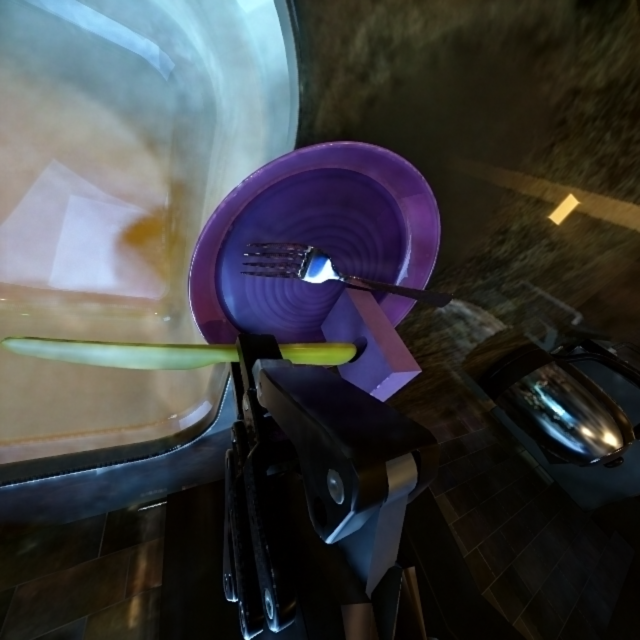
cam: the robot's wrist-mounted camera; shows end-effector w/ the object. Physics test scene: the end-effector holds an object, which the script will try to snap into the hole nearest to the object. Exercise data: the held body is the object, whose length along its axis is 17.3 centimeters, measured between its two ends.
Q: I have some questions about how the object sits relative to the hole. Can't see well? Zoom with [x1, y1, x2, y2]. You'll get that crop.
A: [270, 310, 390, 430]
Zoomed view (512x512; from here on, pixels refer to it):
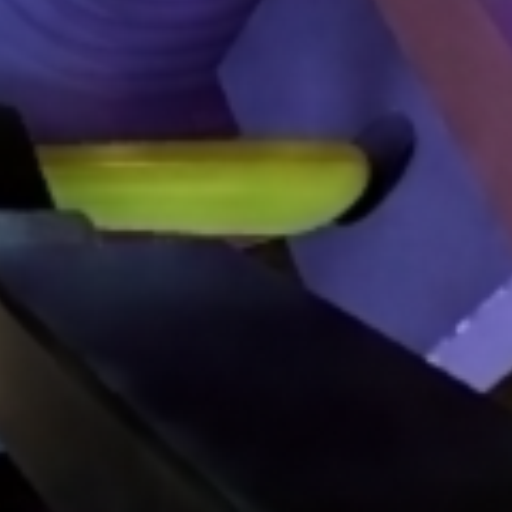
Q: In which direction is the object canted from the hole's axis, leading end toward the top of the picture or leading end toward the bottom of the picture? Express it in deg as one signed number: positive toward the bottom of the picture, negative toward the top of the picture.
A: +1.1
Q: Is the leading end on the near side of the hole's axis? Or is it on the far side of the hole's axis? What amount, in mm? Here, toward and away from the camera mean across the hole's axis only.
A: far side, 2 mm
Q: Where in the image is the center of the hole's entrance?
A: (368, 169)
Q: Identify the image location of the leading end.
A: (357, 188)
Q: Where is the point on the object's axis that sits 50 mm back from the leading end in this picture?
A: (97, 185)
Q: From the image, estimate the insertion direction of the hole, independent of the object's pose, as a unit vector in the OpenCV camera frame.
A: [0.85, 0.07, 0.52]
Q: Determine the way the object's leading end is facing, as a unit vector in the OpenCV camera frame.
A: [0.86, 0.08, 0.50]
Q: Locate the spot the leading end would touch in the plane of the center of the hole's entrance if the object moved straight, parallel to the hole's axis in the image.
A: (363, 188)
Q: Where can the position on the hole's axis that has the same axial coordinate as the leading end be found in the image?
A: (362, 169)
